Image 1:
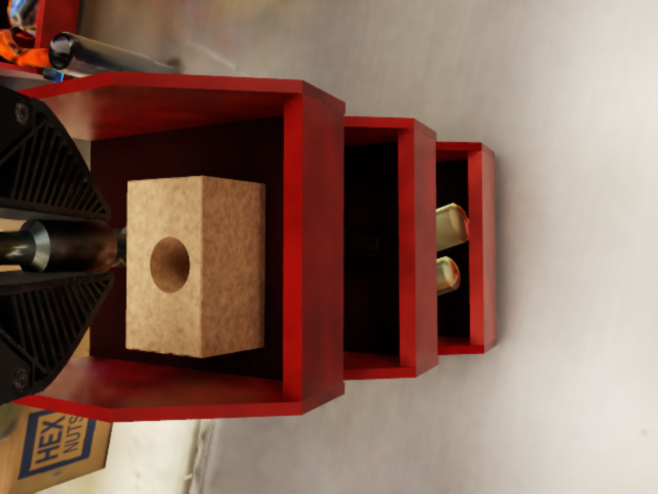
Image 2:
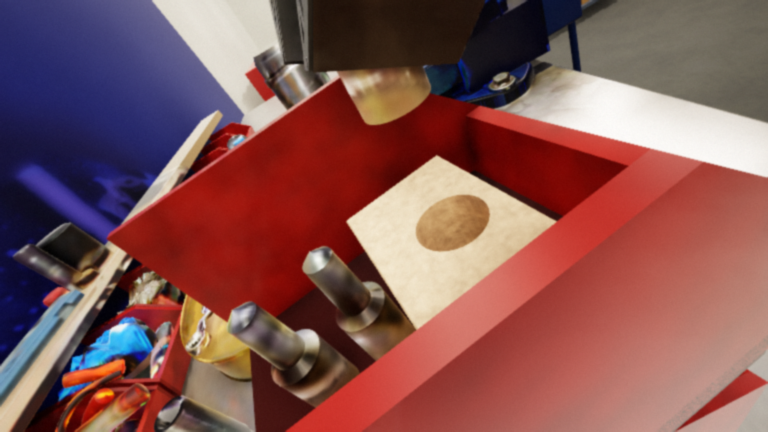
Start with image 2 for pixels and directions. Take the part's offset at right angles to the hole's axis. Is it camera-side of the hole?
No.
